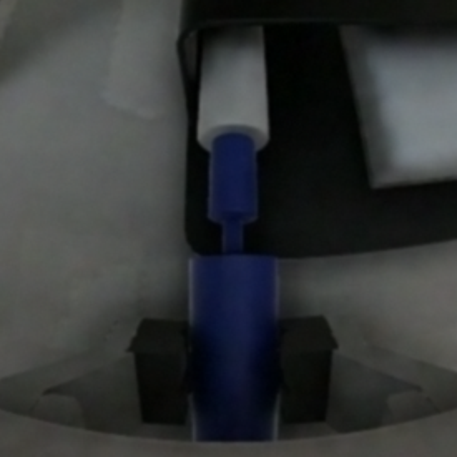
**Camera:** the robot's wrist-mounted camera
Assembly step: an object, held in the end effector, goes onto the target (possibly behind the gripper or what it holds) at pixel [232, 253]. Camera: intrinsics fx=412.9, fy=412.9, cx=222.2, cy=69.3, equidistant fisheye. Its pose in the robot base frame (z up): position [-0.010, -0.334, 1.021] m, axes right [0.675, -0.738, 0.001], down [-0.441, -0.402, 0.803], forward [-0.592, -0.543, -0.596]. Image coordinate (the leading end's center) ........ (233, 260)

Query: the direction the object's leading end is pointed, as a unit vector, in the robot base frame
[0.05, 0.05, -1.00]
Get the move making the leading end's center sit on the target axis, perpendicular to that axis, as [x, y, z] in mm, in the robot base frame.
[-0.3, -0.1, 0.0]
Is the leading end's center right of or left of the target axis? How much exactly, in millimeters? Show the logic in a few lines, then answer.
Leading end at (233, 260), target at (232, 253)
Gap along the axis ≈ 1.6 mm
Pushed straight on, it lands at (233, 253)
Its miss has a component of 0.7 px right
Scale that way ≈ 4.6 px/mm
Offset = 0.7 / 4.6 = 0.2 mm
=> right, 0.2 mm
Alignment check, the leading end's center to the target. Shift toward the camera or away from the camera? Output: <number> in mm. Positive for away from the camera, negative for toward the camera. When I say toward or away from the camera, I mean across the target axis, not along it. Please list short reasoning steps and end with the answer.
Leading end at (233, 260), target at (232, 253)
Gap along the axis ≈ 1.6 mm
Pushed straight on, it lands at (233, 253)
Its miss has a component of 0.2 px toward the camera
Scale that way ≈ 0.86 px/mm
Offset = 0.2 / 0.86 = 0.2 mm
=> 0.2
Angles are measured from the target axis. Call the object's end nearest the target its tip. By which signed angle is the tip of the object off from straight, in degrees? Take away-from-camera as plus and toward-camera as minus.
-4°
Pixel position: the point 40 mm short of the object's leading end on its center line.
(234, 435)
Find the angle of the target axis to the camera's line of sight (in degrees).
79°
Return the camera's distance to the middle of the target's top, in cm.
9.3 cm
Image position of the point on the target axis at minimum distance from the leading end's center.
(232, 260)
